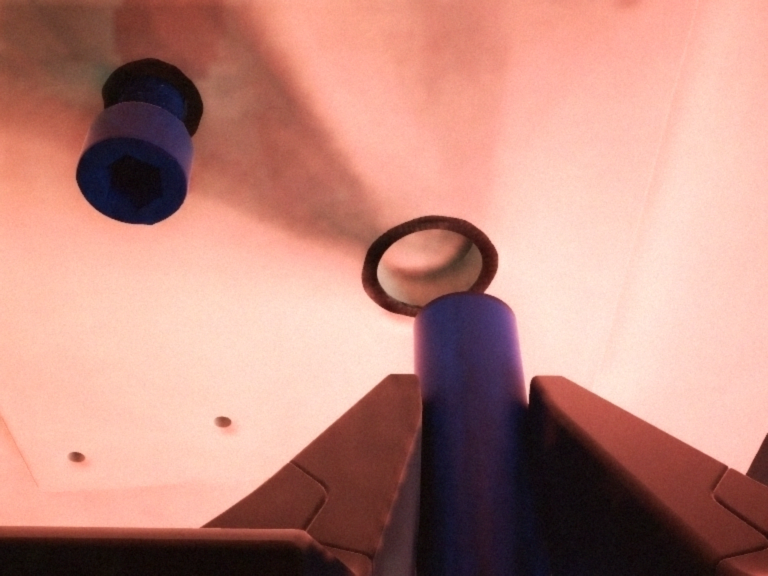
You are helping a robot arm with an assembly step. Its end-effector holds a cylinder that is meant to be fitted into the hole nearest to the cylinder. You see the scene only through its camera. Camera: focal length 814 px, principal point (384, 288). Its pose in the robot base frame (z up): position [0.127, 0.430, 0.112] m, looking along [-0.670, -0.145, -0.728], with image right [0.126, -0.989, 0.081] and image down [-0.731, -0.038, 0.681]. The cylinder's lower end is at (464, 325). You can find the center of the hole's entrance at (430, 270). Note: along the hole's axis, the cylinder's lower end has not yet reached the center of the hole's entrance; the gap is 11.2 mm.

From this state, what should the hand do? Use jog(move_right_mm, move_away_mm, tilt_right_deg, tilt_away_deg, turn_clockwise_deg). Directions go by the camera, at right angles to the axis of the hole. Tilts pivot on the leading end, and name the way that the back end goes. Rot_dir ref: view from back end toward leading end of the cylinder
jog(-3.6, -2.2, 6, -1, 0)

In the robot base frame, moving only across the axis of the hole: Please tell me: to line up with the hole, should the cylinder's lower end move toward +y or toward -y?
+y

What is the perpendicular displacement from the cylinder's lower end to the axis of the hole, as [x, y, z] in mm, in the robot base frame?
[0.9, 4.1, 0.0]

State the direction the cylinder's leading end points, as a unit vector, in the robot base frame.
[0.04, -0.09, -0.99]

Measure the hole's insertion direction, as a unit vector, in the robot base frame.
[0.00, 0.00, -1.00]
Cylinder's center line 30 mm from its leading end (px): (477, 500)
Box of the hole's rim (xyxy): [376, 229, 483, 308]
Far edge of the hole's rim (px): (437, 307)
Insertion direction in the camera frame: [-0.08, -0.68, 0.73]
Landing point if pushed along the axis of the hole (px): (454, 275)
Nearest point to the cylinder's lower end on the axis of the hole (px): (439, 320)
